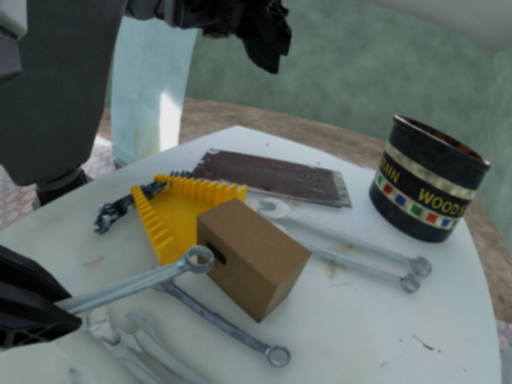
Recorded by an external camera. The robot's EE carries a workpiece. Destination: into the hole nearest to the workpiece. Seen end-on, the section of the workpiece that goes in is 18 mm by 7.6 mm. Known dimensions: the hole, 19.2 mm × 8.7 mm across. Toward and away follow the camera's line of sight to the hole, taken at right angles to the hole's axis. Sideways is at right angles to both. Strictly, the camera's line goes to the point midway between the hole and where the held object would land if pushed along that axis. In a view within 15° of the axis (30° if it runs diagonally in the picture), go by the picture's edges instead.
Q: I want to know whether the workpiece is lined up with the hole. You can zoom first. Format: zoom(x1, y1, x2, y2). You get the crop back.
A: zoom(130, 200, 270, 340)
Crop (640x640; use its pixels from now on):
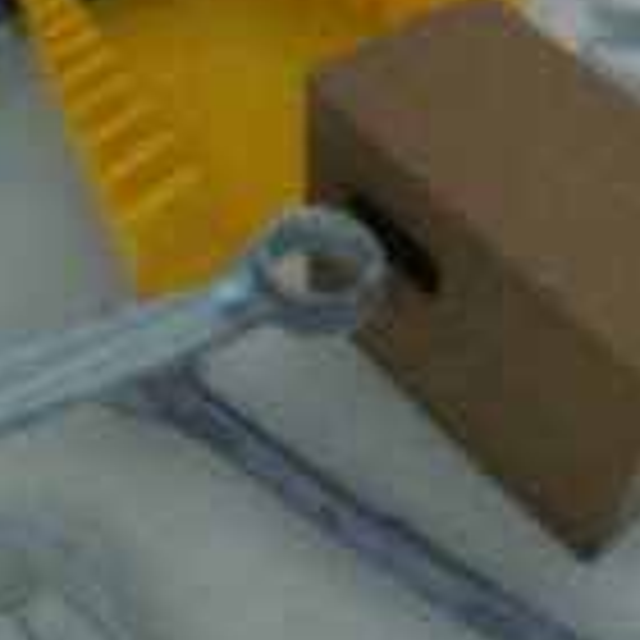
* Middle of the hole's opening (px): [391, 241]
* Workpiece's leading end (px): [371, 249]
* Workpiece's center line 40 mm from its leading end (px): [103, 356]
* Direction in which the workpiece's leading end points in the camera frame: [0.68, -0.18, 0.71]
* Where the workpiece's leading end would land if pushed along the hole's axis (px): [388, 239]
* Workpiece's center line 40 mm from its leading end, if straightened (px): [118, 397]
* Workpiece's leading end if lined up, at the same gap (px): [374, 251]
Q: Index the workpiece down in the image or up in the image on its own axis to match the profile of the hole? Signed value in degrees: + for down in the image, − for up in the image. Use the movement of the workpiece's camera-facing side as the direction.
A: -0.7
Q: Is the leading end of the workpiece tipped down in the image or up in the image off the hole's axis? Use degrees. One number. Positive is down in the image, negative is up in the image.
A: 7.3
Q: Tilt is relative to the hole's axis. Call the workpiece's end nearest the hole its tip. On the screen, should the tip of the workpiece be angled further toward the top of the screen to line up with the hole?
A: Yes
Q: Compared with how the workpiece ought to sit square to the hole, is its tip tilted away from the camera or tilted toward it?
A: Away from the camera
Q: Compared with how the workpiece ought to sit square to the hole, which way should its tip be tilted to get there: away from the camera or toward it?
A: Toward it
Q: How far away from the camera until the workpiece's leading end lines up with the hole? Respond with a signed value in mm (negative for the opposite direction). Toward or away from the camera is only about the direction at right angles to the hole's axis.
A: -0.5
